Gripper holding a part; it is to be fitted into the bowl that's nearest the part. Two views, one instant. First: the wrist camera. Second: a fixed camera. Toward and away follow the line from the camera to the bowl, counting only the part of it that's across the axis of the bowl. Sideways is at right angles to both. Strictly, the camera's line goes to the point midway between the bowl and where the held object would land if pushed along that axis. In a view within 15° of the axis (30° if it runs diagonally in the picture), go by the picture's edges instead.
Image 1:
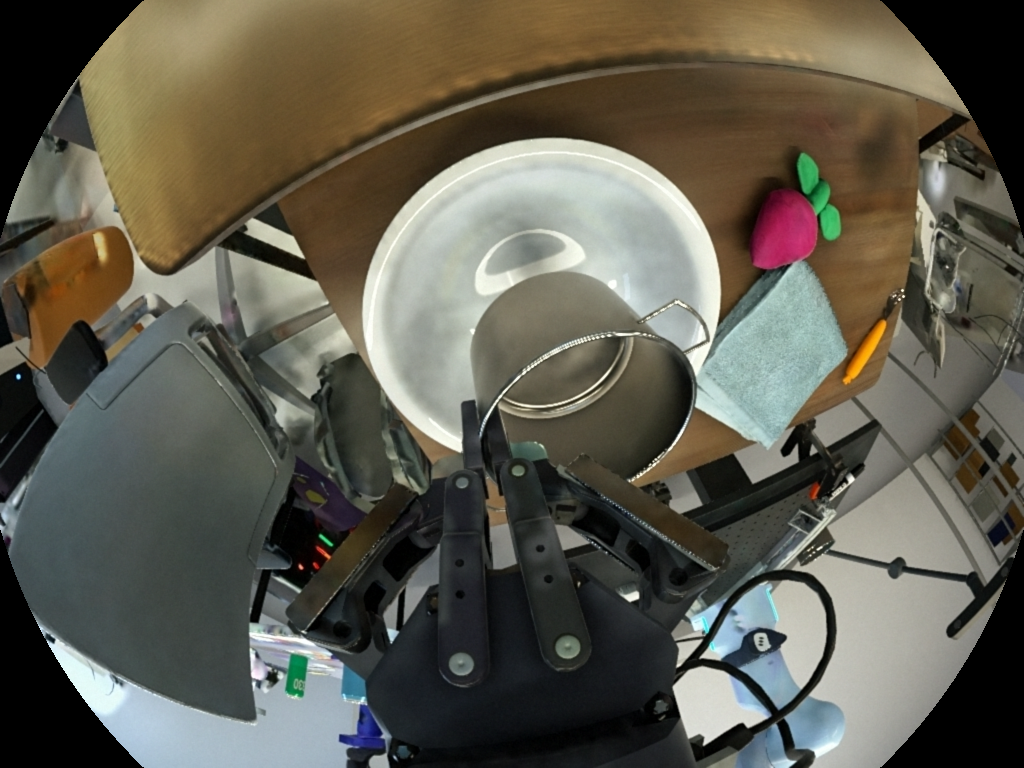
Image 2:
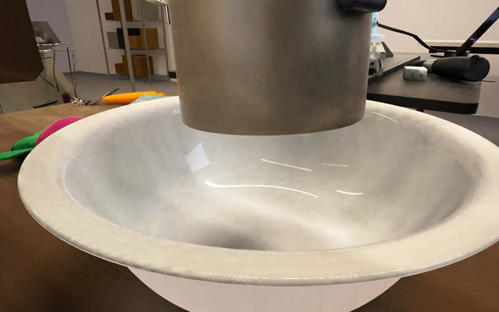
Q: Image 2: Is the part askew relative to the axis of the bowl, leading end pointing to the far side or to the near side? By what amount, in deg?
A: near side, 5°
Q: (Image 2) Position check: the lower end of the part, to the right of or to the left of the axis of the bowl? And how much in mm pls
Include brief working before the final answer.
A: Leading end at (271, 115), bowl at (263, 128)
Gap along the axis ≈ 6.4 mm
Pushed straight in, it lands at (270, 127)
Its miss has a component of 7.3 px right
Scale that way ≈ 1.93 px/mm
Offset = 7.3 / 1.93 = 3.8 mm
Answer: right, 3.8 mm
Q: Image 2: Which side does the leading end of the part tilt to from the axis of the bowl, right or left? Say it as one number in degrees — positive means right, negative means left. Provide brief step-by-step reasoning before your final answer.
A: Leading end at (271, 115)
50 mm back along its center line: (269, 8)
If it were straight, that would be at (274, 7)
The difference has a component of 5.2 px left
At about 2.19 px/mm, that's 5.2 / 2.19 = 2.4 mm
Its rear end leans asin(2.4 / 50) = 3° that way, so its leading end points right
Answer: 3
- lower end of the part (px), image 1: (553, 348)
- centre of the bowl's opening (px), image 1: (555, 337)
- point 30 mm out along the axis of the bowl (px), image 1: (566, 368)
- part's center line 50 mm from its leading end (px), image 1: (583, 409)
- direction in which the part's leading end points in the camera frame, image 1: [-0.18, -0.60, 0.78]
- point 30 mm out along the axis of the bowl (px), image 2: (264, 68)
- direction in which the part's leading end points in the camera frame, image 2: [0.04, 0.95, 0.30]
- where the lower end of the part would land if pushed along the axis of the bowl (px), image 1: (551, 342)
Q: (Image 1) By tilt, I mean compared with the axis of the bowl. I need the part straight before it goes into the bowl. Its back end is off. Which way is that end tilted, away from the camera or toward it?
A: Away from the camera.
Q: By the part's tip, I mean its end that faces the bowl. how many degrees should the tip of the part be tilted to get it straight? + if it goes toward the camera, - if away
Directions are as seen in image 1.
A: -3°
